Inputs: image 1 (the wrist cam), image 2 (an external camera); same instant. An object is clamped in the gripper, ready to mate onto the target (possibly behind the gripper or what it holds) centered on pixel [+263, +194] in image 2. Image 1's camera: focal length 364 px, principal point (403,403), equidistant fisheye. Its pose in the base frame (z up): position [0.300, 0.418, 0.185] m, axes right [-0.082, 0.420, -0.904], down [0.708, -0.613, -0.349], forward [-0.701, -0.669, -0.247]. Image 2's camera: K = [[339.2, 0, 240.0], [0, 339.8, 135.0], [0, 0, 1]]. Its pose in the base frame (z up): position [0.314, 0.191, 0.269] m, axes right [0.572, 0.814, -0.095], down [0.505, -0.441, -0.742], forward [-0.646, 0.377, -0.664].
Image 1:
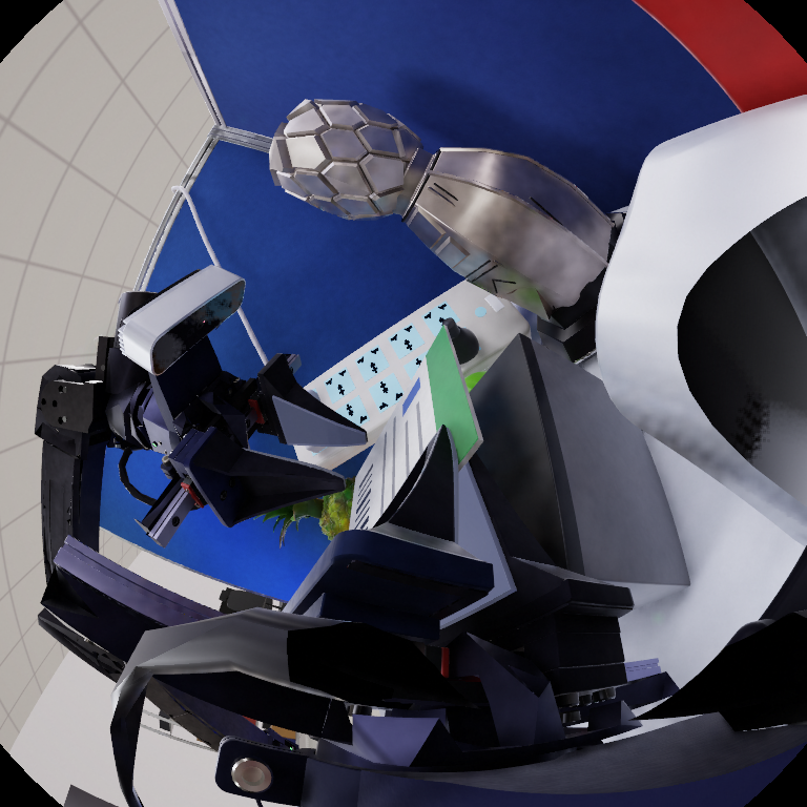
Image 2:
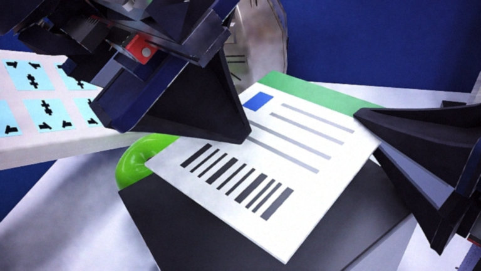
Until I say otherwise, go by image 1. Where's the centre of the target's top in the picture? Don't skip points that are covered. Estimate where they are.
(449,501)
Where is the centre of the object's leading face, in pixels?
(396,467)
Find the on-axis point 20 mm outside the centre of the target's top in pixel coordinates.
(416,491)
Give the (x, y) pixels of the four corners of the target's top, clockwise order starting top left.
(518,330), (570,576), (384,636), (401,470)
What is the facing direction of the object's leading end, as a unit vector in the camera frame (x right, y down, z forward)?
[0.90, 0.37, 0.24]
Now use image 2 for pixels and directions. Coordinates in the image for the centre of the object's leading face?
(277,140)
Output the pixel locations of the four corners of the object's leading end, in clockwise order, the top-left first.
(144,166), (273,72), (402,116), (285,265)
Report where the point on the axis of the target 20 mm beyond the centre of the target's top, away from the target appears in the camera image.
(261,173)
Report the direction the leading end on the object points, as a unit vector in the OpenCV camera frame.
[0.09, 0.76, 0.65]
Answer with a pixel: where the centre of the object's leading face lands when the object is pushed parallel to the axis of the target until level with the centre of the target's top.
(278,182)
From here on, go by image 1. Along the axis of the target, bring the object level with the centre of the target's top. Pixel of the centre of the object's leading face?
(463,489)
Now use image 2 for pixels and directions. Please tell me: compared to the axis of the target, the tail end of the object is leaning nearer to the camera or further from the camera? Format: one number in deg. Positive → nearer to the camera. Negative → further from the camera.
-1
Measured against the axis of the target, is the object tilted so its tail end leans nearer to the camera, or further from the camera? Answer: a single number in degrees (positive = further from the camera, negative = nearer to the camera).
1
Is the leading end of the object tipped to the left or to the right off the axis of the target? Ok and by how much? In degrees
0°
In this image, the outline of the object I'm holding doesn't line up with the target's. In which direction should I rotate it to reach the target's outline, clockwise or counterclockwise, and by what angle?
Clockwise, 14°.
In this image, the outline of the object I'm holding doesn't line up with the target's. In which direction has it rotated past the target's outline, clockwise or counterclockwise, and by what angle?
Counterclockwise, 14°.
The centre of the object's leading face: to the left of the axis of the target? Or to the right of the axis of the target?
Right
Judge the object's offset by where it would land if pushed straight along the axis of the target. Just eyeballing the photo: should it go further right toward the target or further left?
It should go further left.
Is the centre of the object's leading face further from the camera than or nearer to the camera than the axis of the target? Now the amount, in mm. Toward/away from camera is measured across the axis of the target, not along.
Further, 8.8 mm
